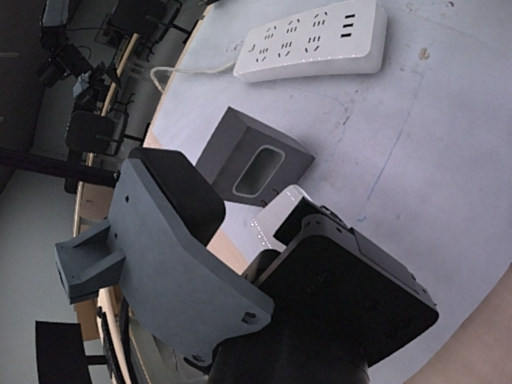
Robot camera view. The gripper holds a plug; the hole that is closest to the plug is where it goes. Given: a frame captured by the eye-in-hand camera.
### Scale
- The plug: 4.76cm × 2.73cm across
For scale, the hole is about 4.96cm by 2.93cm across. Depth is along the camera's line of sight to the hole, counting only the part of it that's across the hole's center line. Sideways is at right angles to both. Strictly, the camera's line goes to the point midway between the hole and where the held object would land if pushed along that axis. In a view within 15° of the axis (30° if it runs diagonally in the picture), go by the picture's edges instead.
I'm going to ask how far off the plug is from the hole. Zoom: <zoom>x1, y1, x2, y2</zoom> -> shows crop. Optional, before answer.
<zoom>200, 120, 330, 250</zoom>
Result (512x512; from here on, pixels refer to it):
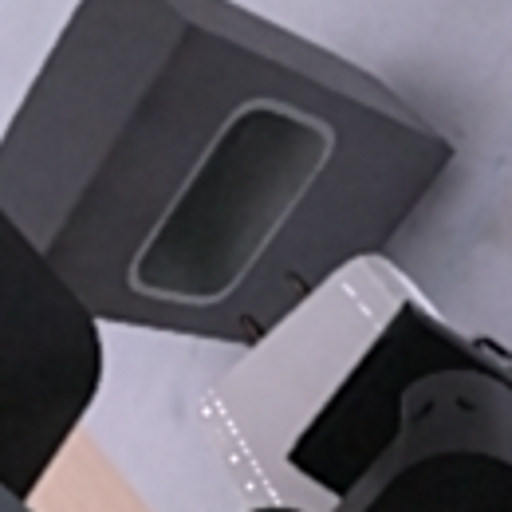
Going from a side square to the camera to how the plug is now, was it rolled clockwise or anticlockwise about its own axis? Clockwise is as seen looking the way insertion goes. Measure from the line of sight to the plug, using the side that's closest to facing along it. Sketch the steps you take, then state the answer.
Across its leading end, its midline runs from (243, 318) to (293, 271)
Square to the camera, that would run from (239, 315) to (297, 275)
So it's rolled about 14° anticlockwise
So: anticlockwise
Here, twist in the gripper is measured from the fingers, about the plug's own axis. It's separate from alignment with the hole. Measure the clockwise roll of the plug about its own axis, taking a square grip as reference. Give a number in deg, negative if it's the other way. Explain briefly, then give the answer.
Across its leading end, its midline runs from (243, 318) to (293, 271)
Square in the fingers, that would run from (249, 320) to (287, 269)
So it's rolled about 15° clockwise
So: +15
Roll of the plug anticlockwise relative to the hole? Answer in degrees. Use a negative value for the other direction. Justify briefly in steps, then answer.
Across its leading end, its midline runs from (243, 318) to (293, 271)
Matched to the hole, that would run from (249, 320) to (288, 269)
So it's rolled about 15° clockwise
So: -15
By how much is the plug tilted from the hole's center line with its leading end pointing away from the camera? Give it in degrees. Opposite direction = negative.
+1
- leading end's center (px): (268, 295)
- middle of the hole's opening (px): (232, 209)
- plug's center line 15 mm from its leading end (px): (303, 345)
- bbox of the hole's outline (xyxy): [137, 108, 325, 296]
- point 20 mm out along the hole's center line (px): (275, 265)
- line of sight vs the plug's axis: 52°
